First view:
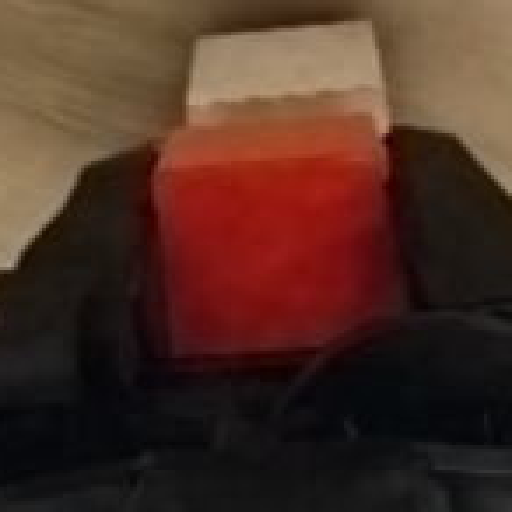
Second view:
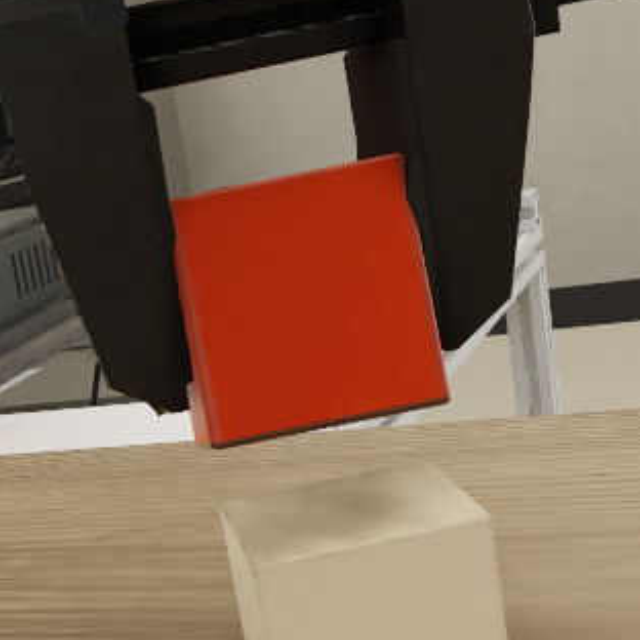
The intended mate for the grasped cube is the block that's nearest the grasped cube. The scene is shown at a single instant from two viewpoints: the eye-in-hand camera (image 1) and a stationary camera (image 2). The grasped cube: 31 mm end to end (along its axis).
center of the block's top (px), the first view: [296, 184]
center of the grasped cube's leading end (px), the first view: [283, 221]
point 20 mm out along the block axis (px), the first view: [301, 252]
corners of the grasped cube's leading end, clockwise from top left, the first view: [170, 127], [373, 110], [401, 319], [193, 332]
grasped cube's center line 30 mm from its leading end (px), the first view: [281, 282]
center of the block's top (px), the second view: [345, 507]
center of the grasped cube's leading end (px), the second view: [315, 428]
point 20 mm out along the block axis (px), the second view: [322, 360]
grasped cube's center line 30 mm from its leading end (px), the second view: [271, 200]
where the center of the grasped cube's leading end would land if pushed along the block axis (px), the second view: [328, 510]
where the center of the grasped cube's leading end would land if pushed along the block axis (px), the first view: [281, 184]
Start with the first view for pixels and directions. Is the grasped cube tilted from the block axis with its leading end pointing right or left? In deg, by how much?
right, 1 degree
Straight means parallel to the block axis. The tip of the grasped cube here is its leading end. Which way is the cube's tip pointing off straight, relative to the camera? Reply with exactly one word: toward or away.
away
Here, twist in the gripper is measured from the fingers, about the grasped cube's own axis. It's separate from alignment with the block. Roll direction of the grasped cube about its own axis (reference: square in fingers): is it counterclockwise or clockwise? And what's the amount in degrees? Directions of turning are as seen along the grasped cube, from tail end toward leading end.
0 degrees
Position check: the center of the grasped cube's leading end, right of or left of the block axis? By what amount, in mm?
left, 2 mm
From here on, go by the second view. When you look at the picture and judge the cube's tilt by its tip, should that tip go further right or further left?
The tip should go further left.
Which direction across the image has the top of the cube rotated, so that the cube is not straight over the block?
Left
